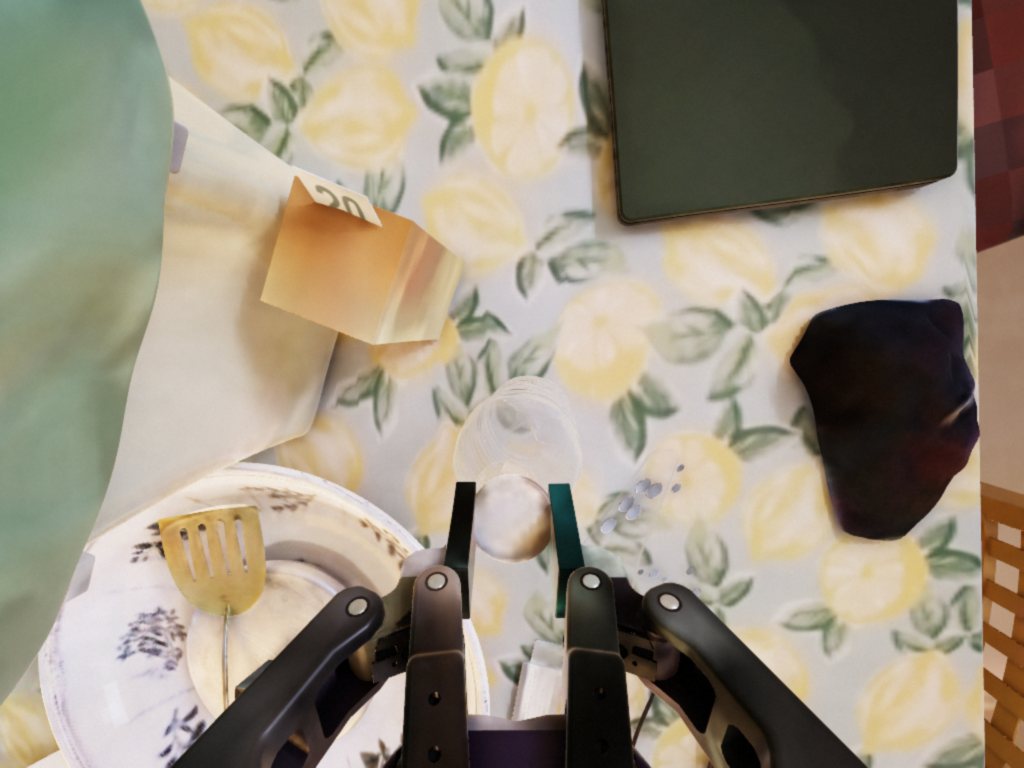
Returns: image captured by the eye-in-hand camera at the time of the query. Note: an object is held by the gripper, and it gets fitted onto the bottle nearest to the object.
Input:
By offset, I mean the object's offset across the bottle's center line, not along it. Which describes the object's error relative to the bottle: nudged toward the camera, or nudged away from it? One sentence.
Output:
It's nudged away from the camera.
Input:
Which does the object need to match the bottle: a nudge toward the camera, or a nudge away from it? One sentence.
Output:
It needs a nudge toward the camera.
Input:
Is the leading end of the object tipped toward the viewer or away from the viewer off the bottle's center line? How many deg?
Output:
away, 16°
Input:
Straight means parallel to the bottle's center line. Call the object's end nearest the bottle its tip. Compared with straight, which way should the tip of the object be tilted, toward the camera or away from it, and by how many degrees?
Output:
Toward the camera, 16°
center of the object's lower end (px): (511,514)
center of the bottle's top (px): (503,500)
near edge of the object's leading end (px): (521,474)
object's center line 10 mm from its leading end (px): (512,517)
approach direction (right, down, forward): [0.09, -0.11, 0.99]
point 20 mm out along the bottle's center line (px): (496,522)
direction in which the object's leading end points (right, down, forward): [-0.01, 0.15, 0.99]
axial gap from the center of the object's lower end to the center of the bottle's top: 5.8 mm
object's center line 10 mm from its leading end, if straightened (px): (509,525)
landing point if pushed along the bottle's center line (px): (513,508)
